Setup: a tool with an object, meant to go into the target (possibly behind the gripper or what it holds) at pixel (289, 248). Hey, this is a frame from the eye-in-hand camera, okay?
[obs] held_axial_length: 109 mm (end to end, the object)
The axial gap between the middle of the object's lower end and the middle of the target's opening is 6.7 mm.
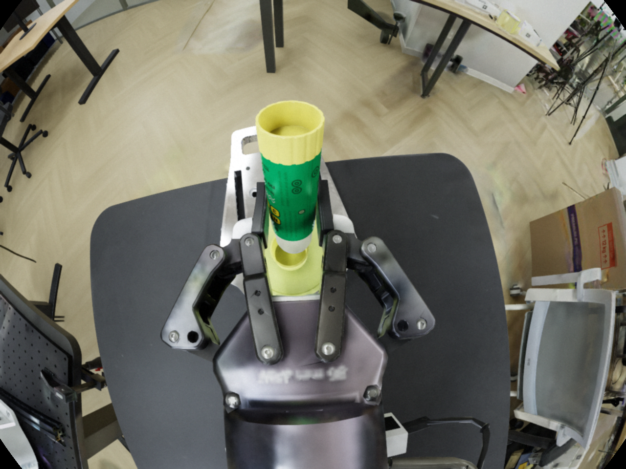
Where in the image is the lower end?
(293, 239)
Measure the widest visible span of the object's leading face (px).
32 px
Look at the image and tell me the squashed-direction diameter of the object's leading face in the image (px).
28 px
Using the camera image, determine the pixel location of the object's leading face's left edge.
(277, 239)
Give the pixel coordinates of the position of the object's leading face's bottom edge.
(293, 254)
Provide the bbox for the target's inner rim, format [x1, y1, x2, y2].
[271, 231, 306, 265]
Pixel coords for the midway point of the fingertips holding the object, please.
(292, 190)
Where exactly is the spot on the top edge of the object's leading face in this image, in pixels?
(294, 225)
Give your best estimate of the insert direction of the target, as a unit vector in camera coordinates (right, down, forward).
[-0.05, 0.22, 0.97]
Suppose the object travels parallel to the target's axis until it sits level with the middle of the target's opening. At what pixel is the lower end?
(294, 241)
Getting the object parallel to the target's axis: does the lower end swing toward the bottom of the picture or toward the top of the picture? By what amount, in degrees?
up, 17 degrees
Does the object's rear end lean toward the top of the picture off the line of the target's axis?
yes
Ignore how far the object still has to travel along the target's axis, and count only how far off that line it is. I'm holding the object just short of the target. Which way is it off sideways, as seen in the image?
Right.
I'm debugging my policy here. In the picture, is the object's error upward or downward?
Upward
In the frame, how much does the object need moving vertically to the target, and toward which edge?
6 mm, toward the bottom edge
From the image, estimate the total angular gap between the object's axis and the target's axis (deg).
17 degrees
